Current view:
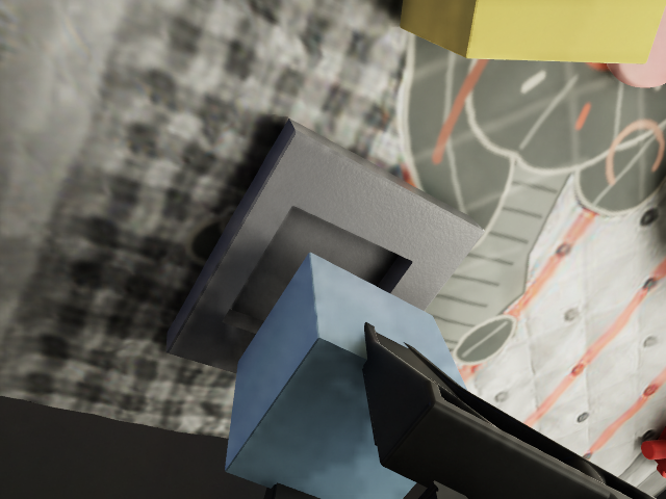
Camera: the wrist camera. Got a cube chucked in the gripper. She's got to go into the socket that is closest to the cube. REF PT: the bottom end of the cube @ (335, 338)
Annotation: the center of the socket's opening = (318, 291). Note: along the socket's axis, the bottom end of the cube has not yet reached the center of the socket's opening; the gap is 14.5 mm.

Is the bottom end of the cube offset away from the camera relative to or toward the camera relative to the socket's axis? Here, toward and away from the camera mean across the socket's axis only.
away

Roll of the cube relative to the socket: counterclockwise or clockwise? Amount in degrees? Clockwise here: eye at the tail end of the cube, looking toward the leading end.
0°

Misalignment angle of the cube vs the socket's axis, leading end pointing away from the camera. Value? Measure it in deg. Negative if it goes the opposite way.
7

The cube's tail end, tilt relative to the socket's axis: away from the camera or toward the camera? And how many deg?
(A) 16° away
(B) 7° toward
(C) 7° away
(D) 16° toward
B

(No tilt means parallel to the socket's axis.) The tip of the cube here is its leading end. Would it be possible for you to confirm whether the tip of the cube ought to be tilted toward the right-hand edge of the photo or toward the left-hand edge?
It ought to be tilted toward the left-hand edge.

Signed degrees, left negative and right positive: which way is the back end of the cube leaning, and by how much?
-6°
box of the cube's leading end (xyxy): [237, 250, 433, 414]
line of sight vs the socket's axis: 36°
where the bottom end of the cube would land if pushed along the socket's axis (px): (327, 318)
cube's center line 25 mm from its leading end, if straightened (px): (349, 379)
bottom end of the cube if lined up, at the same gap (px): (326, 311)
